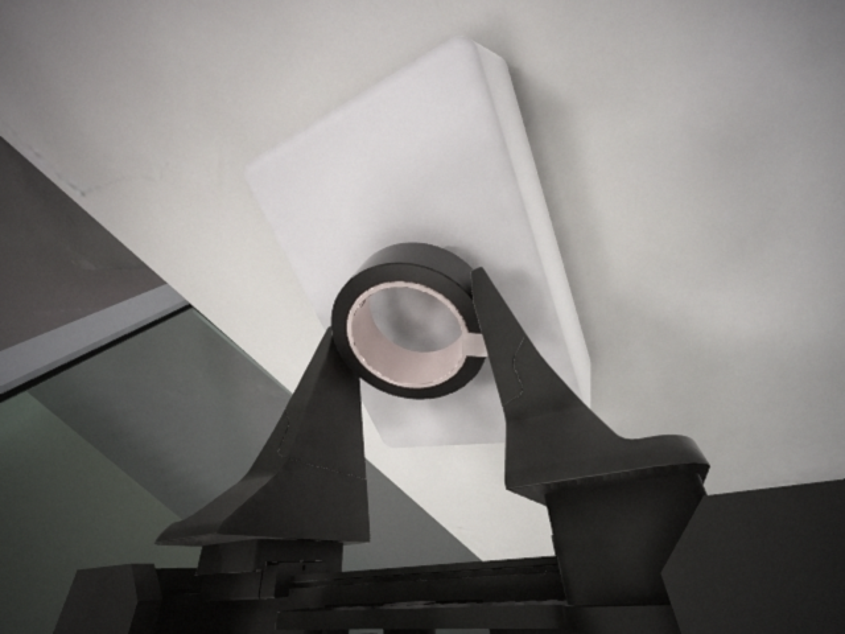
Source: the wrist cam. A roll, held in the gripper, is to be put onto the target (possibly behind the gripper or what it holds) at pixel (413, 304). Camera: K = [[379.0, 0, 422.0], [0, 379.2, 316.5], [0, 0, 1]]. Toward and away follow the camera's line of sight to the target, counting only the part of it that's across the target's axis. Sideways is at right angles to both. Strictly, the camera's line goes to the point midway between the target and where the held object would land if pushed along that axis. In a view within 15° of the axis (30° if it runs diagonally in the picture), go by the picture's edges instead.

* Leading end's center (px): (418, 310)
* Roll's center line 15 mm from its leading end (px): (409, 331)
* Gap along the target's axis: 10.2 mm
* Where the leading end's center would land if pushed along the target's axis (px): (427, 299)
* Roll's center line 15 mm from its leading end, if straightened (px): (402, 328)

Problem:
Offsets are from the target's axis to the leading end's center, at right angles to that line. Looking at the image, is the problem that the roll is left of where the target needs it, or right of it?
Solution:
It's right of it.

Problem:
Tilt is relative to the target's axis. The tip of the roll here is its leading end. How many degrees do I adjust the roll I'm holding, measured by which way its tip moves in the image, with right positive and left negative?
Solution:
8.8°

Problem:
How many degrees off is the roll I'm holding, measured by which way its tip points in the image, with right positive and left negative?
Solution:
-8.8°

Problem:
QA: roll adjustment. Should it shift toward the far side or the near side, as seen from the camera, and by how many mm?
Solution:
Far side, 6.2 mm
